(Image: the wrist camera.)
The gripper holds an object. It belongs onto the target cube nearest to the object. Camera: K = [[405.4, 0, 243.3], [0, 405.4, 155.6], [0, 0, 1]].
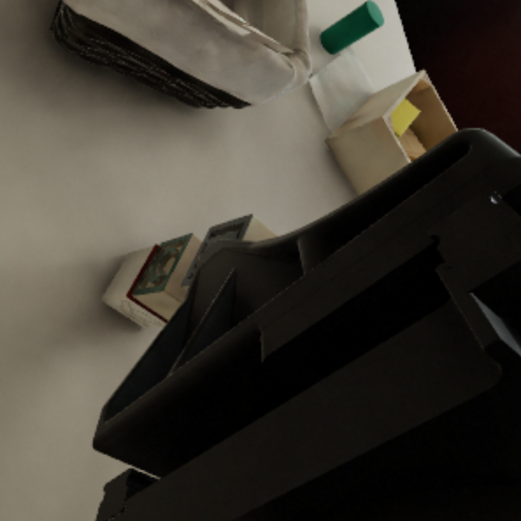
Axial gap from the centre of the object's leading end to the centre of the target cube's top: 10.4 mm

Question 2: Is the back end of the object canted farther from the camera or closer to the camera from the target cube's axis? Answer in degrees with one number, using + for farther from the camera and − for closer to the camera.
-1.5
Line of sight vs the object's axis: 35.3°
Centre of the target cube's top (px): (203, 278)

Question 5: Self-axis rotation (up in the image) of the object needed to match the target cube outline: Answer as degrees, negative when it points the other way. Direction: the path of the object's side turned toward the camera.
-0.6
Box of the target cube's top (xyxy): [161, 231, 239, 328]
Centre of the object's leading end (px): (221, 275)
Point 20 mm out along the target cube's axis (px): (230, 274)
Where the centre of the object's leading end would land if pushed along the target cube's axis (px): (207, 277)
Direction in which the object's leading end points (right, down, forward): [-0.61, 0.33, 0.72]
